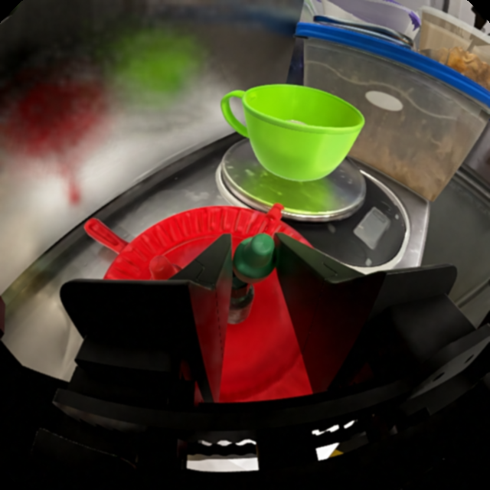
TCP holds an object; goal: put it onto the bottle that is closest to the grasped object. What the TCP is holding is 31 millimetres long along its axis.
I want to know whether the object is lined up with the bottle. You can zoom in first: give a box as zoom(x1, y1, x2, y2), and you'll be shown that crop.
zoom(180, 200, 320, 340)
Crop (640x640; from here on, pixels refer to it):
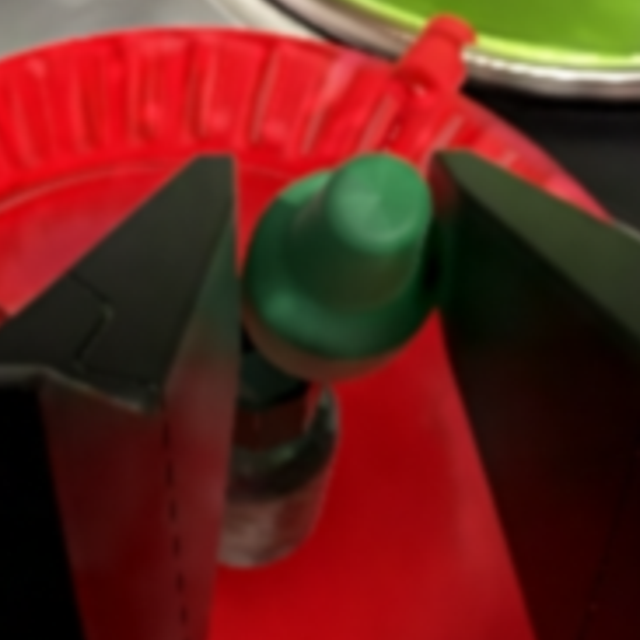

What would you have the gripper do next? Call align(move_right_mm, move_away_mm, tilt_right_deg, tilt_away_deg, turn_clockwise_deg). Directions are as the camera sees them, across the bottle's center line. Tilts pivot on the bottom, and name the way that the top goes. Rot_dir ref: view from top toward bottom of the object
align(-8.3, -1.3, -2, 17, 0)

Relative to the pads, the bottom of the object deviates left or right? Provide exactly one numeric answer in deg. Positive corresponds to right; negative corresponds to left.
0

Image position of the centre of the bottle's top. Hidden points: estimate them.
(255, 351)

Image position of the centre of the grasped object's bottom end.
(331, 293)

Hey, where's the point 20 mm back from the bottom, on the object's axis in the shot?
(348, 235)

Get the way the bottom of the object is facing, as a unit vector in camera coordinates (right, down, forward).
[-0.05, 0.34, 0.94]

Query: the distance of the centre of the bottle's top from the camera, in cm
12.2 cm

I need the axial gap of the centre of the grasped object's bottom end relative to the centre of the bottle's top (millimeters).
11.1

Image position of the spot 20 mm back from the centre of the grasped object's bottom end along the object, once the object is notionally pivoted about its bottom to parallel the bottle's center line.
(341, 177)

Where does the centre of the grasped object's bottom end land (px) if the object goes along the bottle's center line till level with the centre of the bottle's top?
(326, 344)
